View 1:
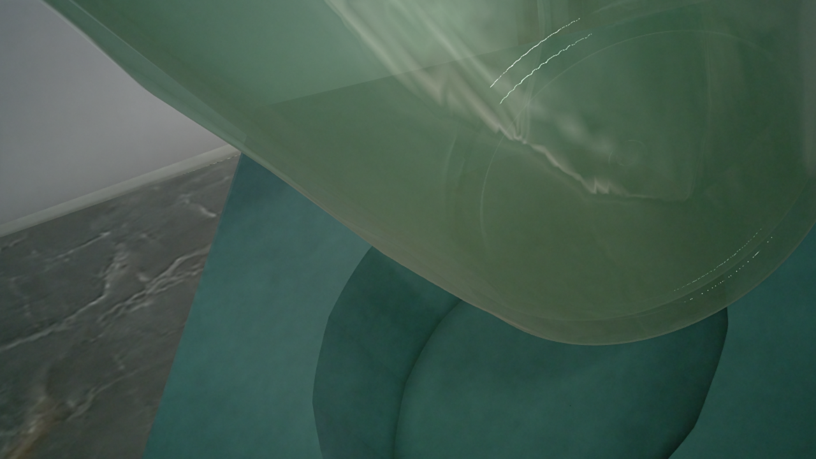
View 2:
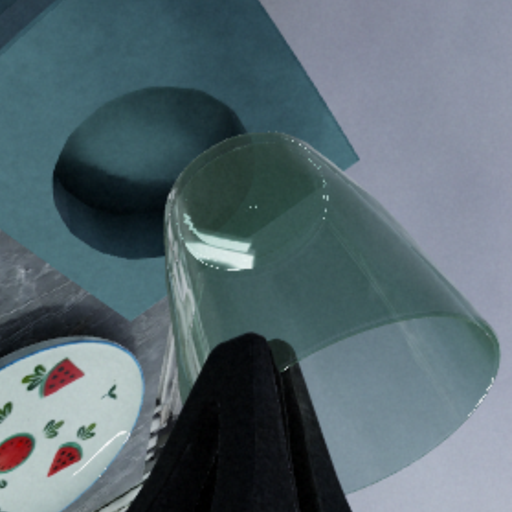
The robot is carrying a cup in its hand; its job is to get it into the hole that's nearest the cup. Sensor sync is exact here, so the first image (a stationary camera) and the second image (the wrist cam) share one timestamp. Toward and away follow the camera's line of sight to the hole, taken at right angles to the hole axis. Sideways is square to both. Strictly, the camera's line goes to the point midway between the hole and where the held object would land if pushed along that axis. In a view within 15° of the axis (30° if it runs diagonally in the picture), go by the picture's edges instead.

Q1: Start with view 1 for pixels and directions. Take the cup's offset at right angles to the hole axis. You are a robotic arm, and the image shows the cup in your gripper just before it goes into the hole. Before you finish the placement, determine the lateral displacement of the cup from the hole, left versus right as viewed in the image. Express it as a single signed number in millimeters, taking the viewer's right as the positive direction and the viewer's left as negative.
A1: +30.8 mm

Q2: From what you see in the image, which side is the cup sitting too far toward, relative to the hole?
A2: The right

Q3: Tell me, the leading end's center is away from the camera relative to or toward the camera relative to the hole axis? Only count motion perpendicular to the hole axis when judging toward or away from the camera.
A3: Away

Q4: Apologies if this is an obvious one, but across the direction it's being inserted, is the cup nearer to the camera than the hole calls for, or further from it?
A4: further

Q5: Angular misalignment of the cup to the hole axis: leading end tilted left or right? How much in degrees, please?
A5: Right, 1.1°

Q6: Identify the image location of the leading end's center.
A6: (633,166)

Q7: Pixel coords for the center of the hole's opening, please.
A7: (502,332)

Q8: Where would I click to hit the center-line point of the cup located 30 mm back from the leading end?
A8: (548,35)

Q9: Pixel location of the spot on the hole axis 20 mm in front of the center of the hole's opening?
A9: (441,267)

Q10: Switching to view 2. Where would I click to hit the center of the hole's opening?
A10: (156,180)

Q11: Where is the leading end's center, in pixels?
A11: (248,204)

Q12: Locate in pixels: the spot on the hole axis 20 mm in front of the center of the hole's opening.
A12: (169,216)

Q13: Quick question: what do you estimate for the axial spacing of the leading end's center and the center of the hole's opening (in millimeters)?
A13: 10.8 mm

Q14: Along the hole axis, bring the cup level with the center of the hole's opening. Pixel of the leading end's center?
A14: (239,186)

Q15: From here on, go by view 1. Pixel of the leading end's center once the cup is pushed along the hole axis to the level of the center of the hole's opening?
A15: (657,206)
